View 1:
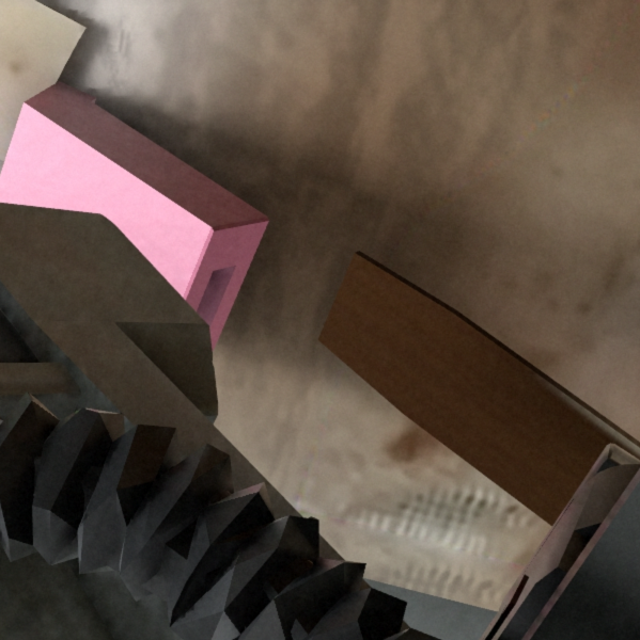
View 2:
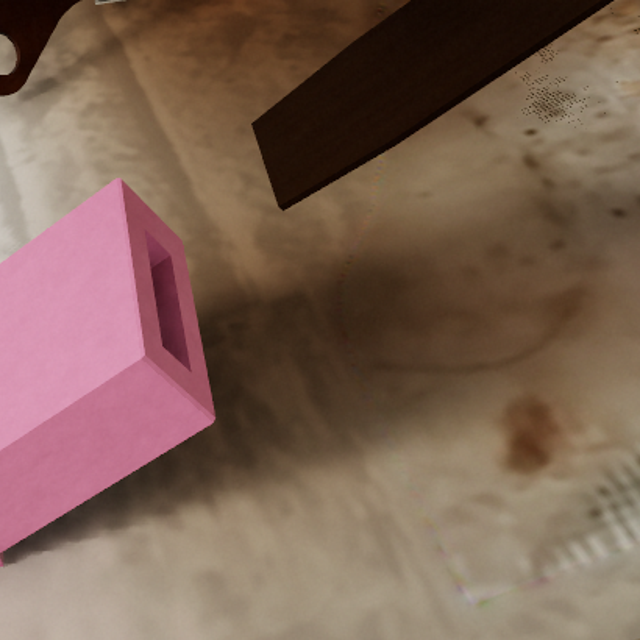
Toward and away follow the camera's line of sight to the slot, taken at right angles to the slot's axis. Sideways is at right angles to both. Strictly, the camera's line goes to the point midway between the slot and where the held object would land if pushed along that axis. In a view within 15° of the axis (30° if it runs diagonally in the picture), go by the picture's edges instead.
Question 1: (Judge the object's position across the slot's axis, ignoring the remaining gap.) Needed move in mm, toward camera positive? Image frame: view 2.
18 mm
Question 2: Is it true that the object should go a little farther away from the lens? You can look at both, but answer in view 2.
No
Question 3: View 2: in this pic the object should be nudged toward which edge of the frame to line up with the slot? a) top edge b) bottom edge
b
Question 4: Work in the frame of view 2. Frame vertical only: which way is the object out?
Toward the top
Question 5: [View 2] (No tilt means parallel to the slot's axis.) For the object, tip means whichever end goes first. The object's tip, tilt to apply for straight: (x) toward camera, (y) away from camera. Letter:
x
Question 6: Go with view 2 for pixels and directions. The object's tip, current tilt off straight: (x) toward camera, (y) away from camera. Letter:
y
